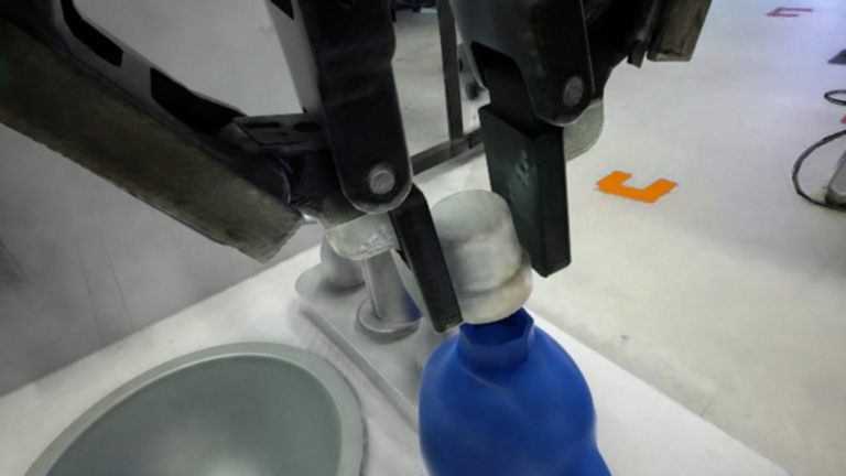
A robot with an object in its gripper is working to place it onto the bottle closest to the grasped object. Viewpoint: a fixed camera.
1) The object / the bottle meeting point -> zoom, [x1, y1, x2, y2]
[350, 120, 640, 410]
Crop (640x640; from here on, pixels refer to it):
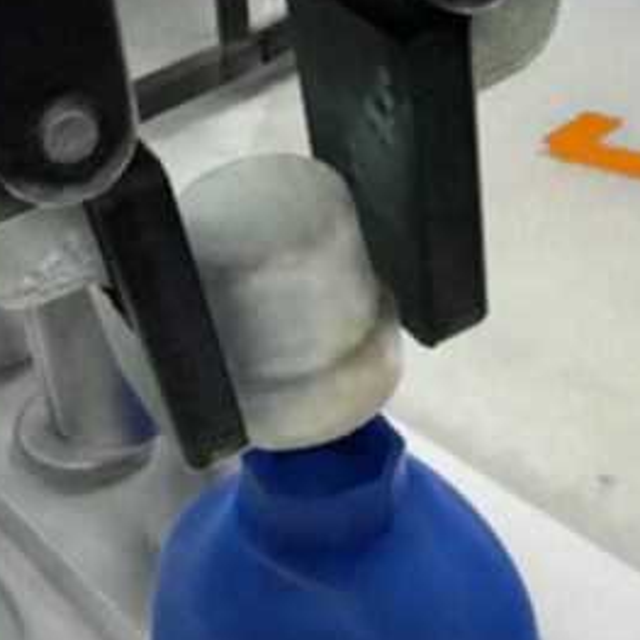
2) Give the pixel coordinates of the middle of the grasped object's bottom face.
(294, 369)
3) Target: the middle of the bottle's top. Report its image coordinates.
(321, 447)
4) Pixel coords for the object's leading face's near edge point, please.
(301, 451)
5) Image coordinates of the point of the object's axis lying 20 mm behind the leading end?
(262, 231)
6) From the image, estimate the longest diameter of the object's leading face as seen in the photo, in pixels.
221 px
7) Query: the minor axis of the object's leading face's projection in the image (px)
153 px
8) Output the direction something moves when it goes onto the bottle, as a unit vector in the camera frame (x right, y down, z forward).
[0.13, 0.83, 0.54]
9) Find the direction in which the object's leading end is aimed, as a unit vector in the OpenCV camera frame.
[0.23, 0.76, 0.61]
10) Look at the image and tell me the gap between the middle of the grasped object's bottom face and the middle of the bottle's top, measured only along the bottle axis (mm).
13.9 mm
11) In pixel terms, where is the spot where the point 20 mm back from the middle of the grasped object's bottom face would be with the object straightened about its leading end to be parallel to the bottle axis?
(281, 218)
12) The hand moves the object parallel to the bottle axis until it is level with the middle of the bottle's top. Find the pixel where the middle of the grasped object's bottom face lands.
(302, 460)
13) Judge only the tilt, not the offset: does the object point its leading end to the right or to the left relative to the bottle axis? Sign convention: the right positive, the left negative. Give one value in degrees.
+6
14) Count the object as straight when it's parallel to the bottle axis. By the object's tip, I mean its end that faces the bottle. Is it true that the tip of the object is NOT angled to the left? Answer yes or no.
yes
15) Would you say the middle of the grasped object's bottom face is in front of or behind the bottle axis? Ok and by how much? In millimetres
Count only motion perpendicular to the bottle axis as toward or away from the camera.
In front, 2.1 mm
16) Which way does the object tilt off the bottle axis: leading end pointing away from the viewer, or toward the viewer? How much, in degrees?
Away, 6 degrees
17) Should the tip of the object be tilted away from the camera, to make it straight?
No
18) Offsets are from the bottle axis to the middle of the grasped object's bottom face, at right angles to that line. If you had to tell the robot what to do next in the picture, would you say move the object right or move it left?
I'd say move it right.
